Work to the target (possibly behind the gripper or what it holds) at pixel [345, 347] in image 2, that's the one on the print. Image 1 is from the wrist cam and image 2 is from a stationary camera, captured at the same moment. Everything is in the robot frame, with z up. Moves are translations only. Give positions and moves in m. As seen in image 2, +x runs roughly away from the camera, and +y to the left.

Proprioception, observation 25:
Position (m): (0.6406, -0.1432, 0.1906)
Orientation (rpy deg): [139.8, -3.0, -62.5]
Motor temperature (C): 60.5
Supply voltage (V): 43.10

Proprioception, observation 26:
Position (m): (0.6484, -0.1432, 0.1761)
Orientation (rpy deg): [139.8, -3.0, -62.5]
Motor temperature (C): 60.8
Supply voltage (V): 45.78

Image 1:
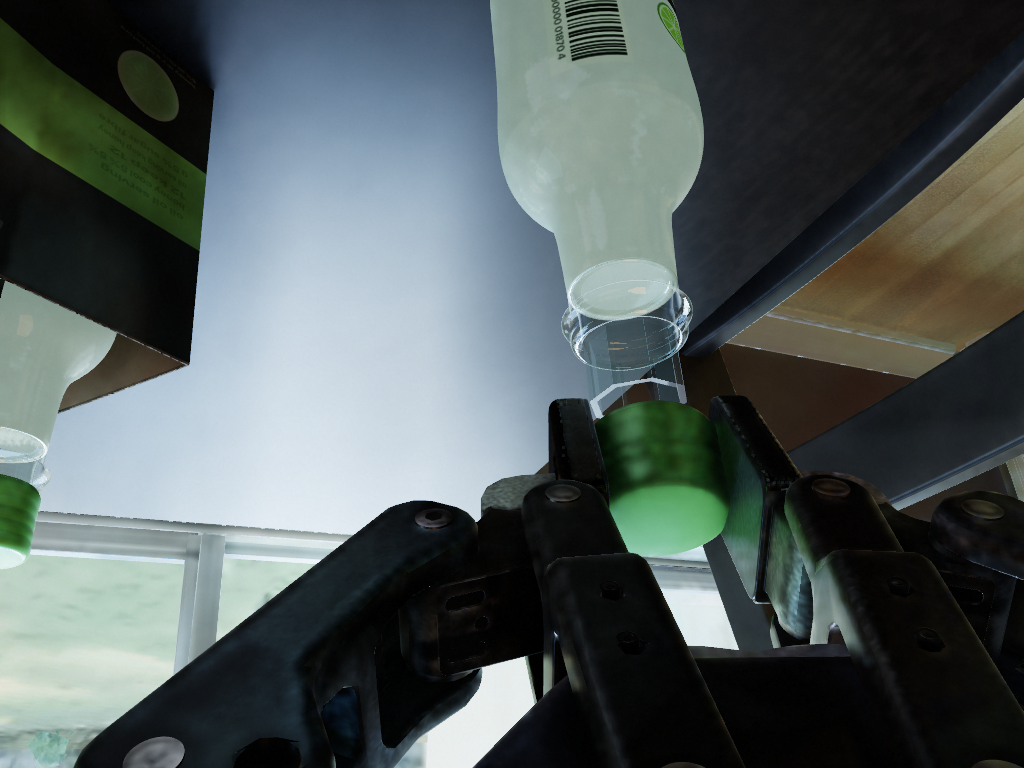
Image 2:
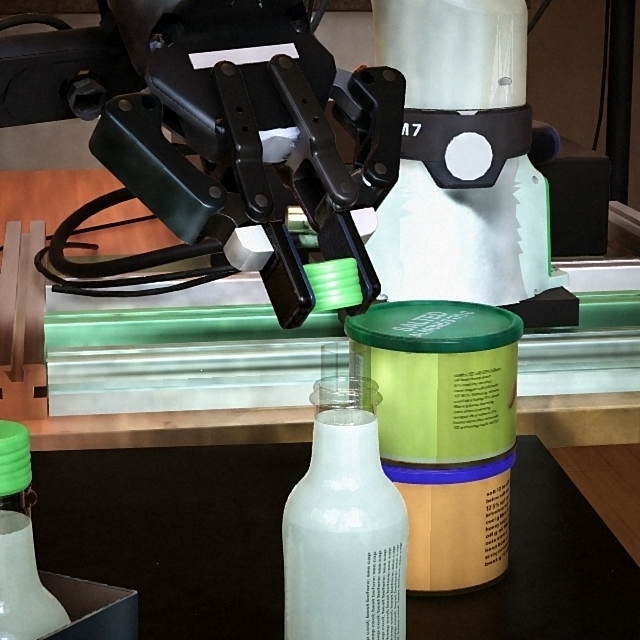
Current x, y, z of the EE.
(0.6484, -0.1432, 0.1761)
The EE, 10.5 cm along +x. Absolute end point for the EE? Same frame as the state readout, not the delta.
(0.7534, -0.1432, 0.1761)
